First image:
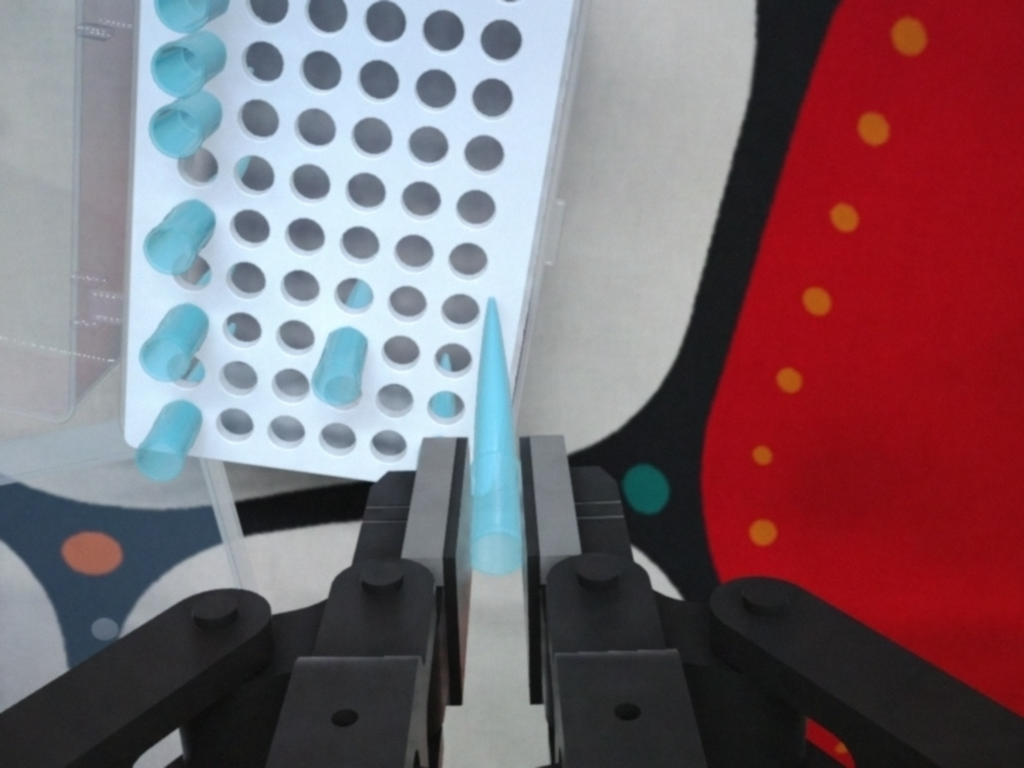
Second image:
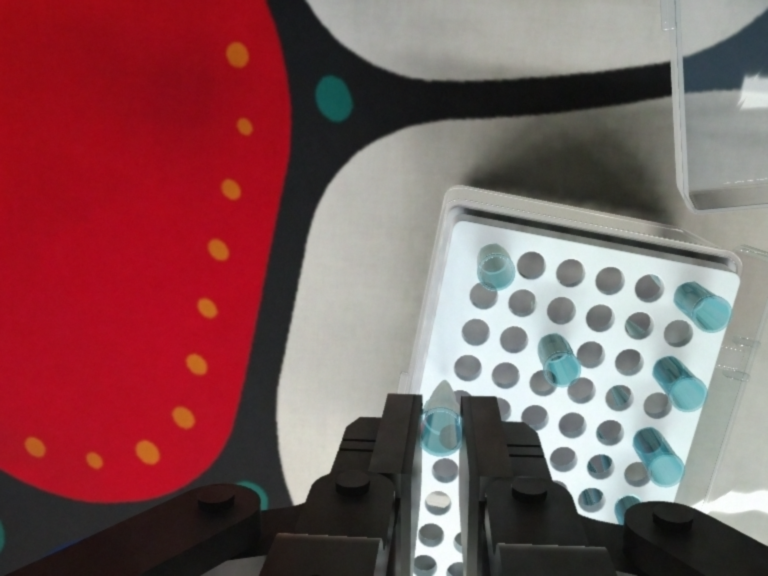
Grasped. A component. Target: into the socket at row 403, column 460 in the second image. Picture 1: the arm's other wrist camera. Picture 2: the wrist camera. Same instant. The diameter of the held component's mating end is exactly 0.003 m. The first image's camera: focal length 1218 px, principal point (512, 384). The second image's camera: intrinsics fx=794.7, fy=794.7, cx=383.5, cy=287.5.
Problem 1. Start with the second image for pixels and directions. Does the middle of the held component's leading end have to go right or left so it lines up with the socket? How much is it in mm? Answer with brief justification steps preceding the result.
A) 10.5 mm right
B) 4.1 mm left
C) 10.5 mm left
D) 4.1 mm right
Leading end at (444, 382), socket at (460, 403)
Gap along the axis ≈ 2.5 mm
Pushed straight in, it lands at (444, 379)
Its miss has a component of 14.9 px left
Scale that way ≈ 3.6 px/mm
Offset = 14.9 / 3.6 = 4.1 mm
So: D
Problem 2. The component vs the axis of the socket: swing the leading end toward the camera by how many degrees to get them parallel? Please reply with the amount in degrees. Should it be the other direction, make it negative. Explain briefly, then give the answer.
If it were straight, the component would be seen about 20° from end-on
It's seen about 7° from end-on
Its tail end leans 20 - 7 = 13° toward the camera, so its leading end points away from the camera
So: 13
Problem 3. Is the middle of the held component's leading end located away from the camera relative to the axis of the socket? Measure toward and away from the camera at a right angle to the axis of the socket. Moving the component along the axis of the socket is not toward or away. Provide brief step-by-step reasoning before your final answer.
The second image: leading end at (444, 382), socket at (460, 403)
The first image: leading end at (491, 299), socket at (467, 262)
Let g be the gap along the axis, d the offset away from the second image's camera, and s the offset to the right in the second image
s ≈ -4.1 mm
In the second image it looks -5.7 mm out along the axis: 0.37 g + 0.93 d + 0.02 s = -5.7
In the first image it looks 6.7 mm out along the axis: 0.3 g - 0.94 d + 0.17 s = 6.7
Solving: g = 2.5 mm, d = -7.1 mm
So: No
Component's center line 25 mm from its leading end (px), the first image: (493, 373)
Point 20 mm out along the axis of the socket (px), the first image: (464, 295)
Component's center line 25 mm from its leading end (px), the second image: (443, 395)
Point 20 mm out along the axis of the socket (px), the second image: (461, 432)
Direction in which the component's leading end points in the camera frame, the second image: [0.09, -0.01, 1.00]
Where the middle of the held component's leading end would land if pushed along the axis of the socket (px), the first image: (491, 295)
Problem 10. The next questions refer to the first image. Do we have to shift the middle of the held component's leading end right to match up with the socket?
No
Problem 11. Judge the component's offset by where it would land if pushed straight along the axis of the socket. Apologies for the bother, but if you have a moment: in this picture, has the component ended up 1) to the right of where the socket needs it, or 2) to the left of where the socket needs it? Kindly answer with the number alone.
1
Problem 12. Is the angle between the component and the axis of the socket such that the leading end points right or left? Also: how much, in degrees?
2° left
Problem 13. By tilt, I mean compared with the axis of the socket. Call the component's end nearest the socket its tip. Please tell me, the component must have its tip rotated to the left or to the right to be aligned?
To the right.
